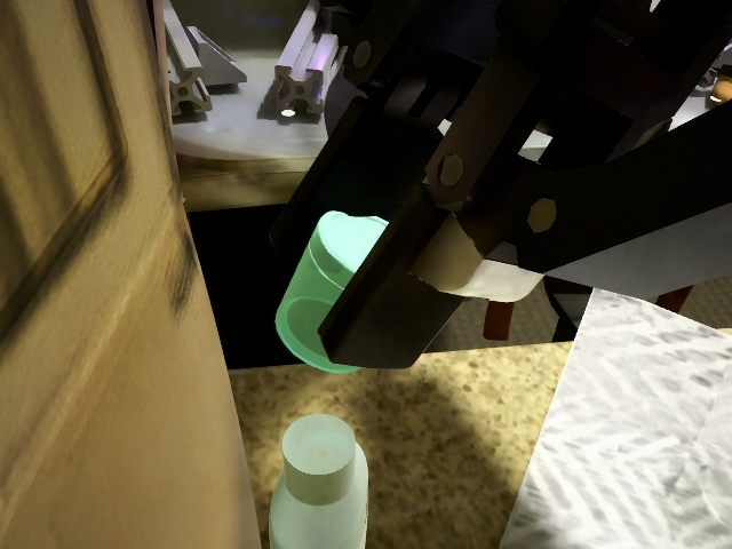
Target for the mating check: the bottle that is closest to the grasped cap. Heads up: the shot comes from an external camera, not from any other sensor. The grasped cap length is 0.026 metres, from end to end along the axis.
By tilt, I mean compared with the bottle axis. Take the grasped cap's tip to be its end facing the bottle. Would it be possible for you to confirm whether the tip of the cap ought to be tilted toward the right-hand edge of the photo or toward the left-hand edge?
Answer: It ought to be tilted toward the right-hand edge.
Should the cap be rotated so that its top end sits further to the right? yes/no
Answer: no
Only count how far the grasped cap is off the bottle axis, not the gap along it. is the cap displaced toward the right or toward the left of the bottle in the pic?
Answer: toward the right
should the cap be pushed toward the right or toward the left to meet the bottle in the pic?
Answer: toward the left
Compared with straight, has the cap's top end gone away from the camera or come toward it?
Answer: Away
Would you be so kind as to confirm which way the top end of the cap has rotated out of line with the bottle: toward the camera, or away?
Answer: Away
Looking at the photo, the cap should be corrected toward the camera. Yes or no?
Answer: Yes
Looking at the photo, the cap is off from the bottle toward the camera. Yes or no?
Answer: No
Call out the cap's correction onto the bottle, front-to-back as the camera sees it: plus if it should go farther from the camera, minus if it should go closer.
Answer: -4.3 mm
